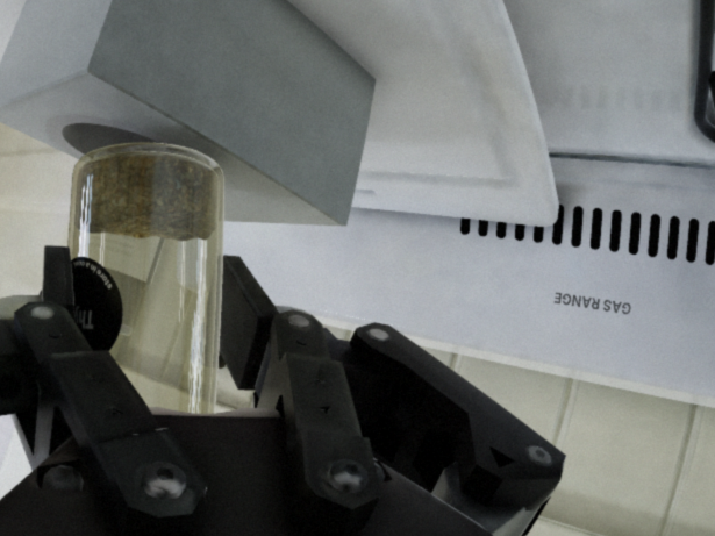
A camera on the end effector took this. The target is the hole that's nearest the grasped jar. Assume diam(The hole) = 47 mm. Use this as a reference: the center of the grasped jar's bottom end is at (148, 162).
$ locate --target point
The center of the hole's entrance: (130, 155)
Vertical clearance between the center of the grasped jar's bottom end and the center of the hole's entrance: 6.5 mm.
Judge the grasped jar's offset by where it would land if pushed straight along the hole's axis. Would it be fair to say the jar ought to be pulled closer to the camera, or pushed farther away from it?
pushed
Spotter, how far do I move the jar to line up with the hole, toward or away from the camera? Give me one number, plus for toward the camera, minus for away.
-21.6 mm
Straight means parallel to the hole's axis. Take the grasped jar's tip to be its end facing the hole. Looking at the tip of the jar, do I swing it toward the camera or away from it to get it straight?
Toward
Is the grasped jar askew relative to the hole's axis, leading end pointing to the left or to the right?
left
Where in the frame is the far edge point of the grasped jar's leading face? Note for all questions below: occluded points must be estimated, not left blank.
(142, 180)
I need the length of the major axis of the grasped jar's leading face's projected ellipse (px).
139
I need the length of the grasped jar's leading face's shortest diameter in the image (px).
41
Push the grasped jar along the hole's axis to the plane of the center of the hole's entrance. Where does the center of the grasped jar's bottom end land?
(155, 141)
